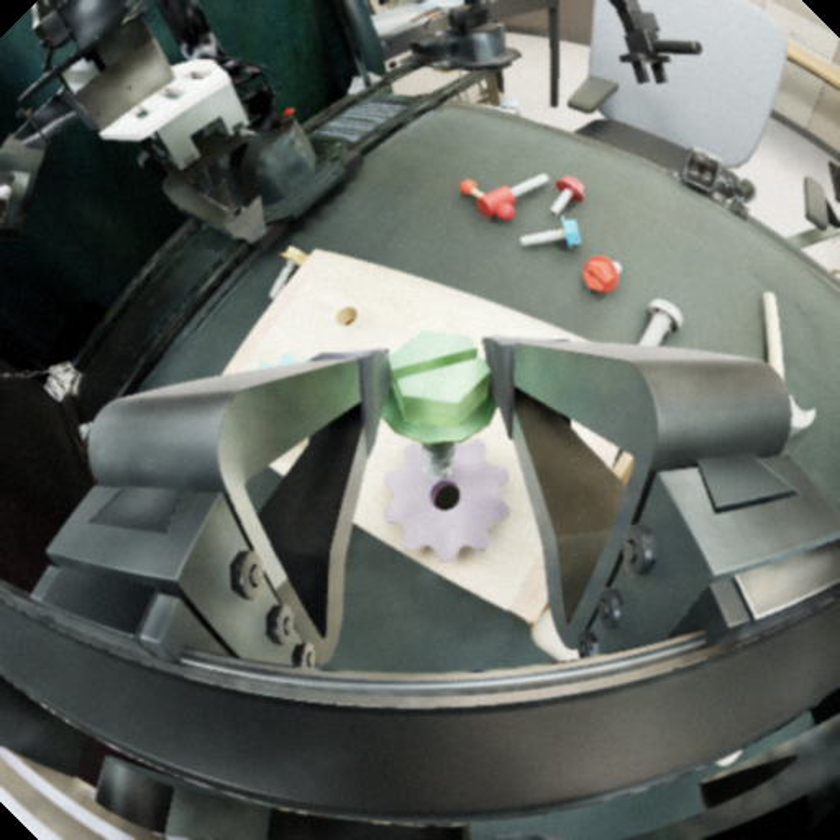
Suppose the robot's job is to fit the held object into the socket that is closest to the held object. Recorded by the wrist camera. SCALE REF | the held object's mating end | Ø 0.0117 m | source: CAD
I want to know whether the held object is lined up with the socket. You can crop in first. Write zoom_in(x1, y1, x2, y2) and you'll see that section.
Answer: zoom_in(370, 360, 540, 530)
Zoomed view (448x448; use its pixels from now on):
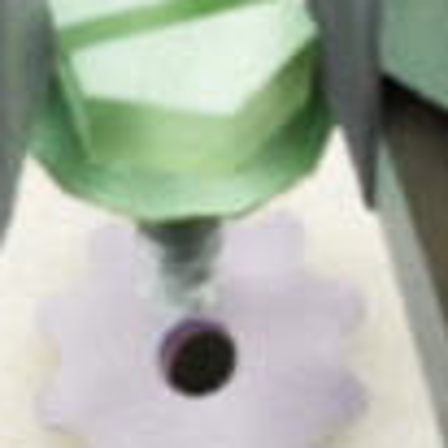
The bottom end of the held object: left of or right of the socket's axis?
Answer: left
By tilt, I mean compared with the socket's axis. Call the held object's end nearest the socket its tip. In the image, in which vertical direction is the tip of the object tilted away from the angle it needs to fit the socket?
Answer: Down
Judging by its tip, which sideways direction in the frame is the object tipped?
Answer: Left
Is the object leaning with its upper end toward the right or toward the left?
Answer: Its upper end is leaning toward the right.
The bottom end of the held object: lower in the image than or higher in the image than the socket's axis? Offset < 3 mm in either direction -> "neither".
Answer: higher
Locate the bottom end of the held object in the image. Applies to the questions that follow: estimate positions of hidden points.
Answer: (175,288)
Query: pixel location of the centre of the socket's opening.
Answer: (196,357)
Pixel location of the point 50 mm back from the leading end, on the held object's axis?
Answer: (174,62)
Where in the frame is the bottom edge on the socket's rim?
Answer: (197,396)
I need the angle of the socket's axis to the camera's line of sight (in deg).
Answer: 11.4°
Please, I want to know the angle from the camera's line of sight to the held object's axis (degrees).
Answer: 28.1°
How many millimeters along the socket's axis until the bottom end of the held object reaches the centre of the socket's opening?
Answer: Unclear from nearly end-on: about 0 to 13 mm. A look from the side would help.
